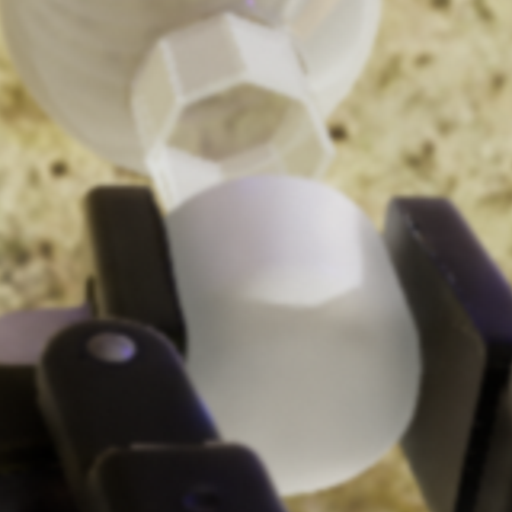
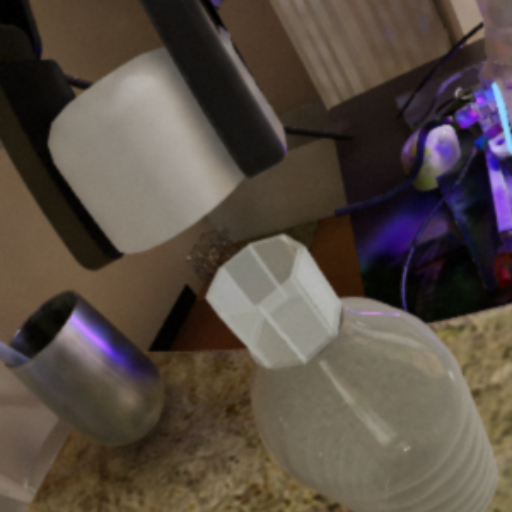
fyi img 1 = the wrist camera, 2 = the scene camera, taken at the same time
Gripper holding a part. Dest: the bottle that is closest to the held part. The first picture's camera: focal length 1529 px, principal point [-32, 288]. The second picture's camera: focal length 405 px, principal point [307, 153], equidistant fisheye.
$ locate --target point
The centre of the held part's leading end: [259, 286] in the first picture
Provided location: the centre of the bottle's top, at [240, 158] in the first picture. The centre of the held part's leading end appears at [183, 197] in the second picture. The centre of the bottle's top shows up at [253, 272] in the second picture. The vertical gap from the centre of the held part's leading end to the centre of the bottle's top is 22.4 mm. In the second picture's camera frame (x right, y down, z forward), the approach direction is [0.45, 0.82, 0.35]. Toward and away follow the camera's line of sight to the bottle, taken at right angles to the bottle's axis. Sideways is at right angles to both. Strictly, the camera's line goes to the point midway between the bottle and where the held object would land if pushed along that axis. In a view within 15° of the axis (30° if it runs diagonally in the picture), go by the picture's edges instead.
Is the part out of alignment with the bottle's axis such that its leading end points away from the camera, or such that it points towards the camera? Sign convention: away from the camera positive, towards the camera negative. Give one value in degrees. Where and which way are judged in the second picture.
-1

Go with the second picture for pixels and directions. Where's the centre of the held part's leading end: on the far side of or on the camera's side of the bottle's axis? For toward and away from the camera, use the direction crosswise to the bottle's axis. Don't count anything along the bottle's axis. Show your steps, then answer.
The second picture: leading end at [183, 197], bottle at [253, 272]
The first picture: leading end at [259, 286], bottle at [240, 158]
Let g be the gap along the axis, d the offset away from the second picture's camera, and s the offset to the right in the second picture
s ≈ -2.3 mm
In the second picture it looks 17.1 mm out along the axis: 0.86 g + 0.51 d + 0.01 s = 17.1
In the first picture it looks 14.3 mm out along the axis: 0.48 g - 0.88 d + 0.03 s = 14.3
Solving: g = 22.4 mm, d = -4.1 mm
Answer: camera's side

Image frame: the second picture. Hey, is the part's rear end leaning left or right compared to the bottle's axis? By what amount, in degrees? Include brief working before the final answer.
Leading end at [183, 197]
20 mm back along its center line: [116, 98]
If it were straight, that would be at [117, 97]
The difference has a component of 1.2 px left
At about 6.2 px/mm, that's 1.2 / 6.2 = 0.2 mm
Its rear end leans asin(0.2 / 20) = 1° that way, so its leading end points right
Answer: left, 1 degree
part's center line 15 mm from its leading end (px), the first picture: [280, 361]
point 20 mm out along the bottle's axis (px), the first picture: [267, 240]
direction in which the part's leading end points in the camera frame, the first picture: [0.02, -0.52, 0.85]
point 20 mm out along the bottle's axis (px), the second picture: [197, 195]
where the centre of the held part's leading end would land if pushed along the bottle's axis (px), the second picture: [250, 288]
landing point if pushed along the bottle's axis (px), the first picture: [230, 191]

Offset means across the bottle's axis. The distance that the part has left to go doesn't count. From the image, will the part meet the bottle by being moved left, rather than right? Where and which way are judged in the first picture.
No

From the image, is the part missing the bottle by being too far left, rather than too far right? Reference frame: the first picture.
Yes
